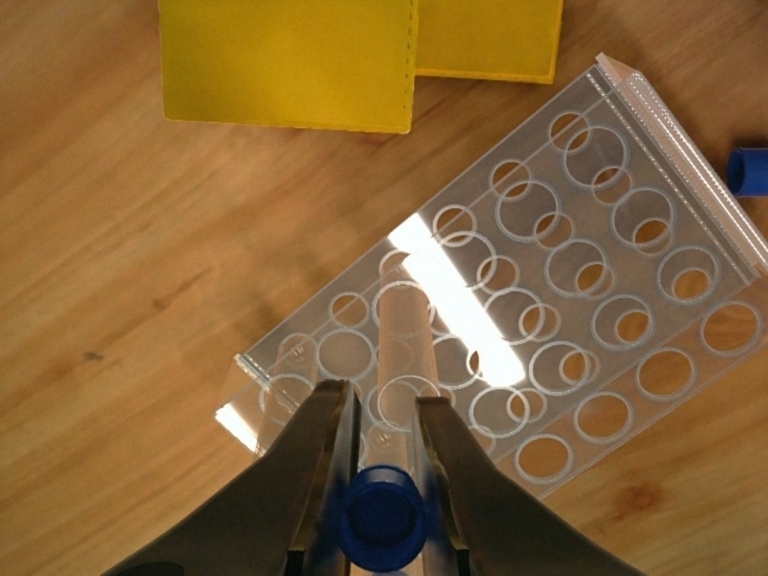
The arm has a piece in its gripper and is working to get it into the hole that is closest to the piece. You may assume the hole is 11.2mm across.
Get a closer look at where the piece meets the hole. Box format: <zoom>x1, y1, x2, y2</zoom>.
<zoom>200, 266, 510, 576</zoom>
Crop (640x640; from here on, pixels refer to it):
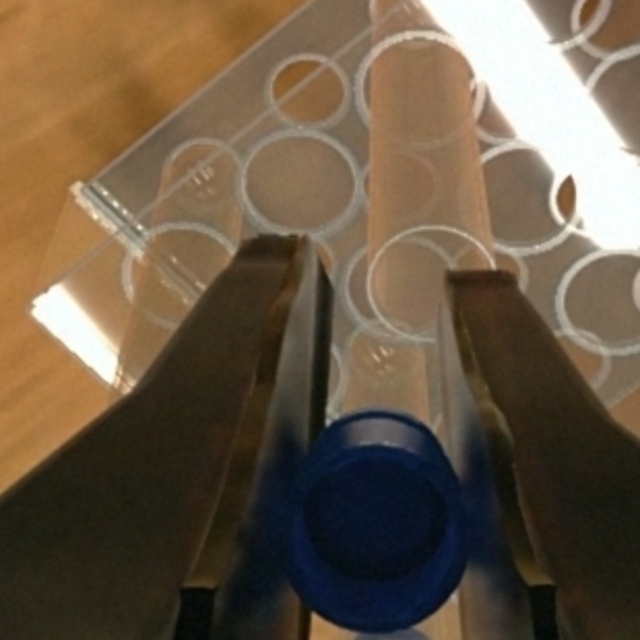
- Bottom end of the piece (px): x=377, y=472
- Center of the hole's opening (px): x=432, y=284
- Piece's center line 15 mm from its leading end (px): x=374, y=532
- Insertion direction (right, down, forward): [0.01, -0.38, 0.93]
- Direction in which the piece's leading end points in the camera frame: [0.01, -0.03, 1.00]
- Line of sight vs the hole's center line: 30.1°
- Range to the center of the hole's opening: 16.1 cm
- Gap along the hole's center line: 2.83 cm
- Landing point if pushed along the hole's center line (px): x=379, y=285
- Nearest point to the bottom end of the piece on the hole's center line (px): x=440, y=470
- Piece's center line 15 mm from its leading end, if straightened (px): x=376, y=604
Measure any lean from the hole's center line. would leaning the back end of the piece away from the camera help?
yes
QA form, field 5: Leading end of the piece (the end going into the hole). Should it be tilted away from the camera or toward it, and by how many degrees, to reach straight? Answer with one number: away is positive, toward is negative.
-20.7°
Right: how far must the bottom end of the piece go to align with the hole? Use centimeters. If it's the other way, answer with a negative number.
0.48
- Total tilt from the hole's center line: 20.7°
